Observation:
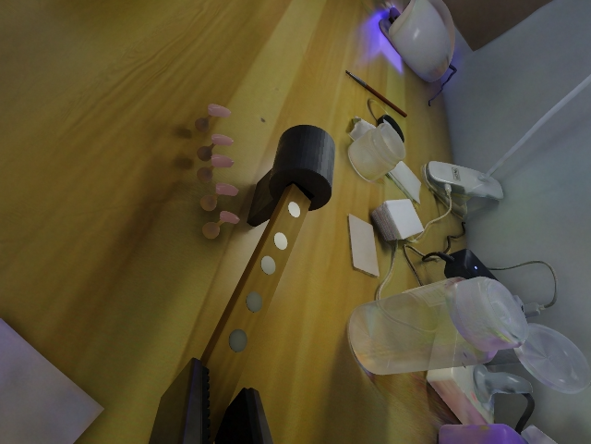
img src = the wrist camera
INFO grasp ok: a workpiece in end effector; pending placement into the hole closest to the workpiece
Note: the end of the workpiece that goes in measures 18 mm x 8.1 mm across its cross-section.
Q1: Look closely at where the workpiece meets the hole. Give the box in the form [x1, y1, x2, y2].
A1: [210, 100, 370, 260]
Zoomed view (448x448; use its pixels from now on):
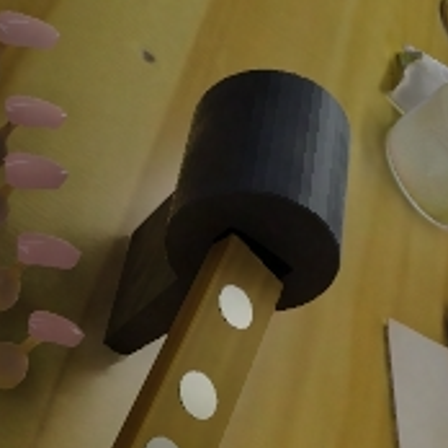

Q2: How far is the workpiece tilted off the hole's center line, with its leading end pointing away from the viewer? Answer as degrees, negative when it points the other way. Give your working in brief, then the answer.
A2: If it were straight, the workpiece would be seen about 49° from end-on
It's seen about 46° from end-on
Its back end leans 49 - 46 = 3° toward the viewer, so its leading end points away from the viewer
=> 3

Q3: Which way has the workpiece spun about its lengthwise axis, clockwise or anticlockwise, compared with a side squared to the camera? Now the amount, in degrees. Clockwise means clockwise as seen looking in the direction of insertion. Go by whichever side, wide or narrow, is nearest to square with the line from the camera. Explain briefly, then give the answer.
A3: Across its leading end, its midline runs from [222, 237] to [273, 290]
Square to the camera, that would run from [212, 248] to [284, 280]
So it's rolled about 29° clockwise
=> 29 degrees clockwise

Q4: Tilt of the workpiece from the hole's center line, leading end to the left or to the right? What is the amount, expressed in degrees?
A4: 11 degrees right

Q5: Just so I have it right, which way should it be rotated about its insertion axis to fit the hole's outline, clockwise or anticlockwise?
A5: Anticlockwise

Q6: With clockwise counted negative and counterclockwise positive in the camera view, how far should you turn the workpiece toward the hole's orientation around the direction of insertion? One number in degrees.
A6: +5°

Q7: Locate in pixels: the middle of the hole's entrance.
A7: [251, 256]

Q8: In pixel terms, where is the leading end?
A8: [248, 264]

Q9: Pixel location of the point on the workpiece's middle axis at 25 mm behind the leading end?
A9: [213, 342]

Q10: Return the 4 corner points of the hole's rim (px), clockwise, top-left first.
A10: [205, 244], [232, 224], [296, 268], [268, 286]

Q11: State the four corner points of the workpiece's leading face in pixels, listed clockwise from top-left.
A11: [211, 243], [234, 230], [286, 285], [262, 296]

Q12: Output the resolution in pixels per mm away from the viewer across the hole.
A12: 2.9

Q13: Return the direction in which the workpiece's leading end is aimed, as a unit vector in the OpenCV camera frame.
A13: [0.30, -0.71, 0.64]

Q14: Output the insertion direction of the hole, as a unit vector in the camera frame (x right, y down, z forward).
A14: [0.13, -0.79, 0.60]

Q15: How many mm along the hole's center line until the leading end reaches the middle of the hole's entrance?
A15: 2.3 mm

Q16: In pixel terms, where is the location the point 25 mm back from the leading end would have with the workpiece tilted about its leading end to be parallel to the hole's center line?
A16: [234, 352]

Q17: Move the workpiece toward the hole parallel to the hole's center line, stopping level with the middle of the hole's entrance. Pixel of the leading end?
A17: [249, 256]
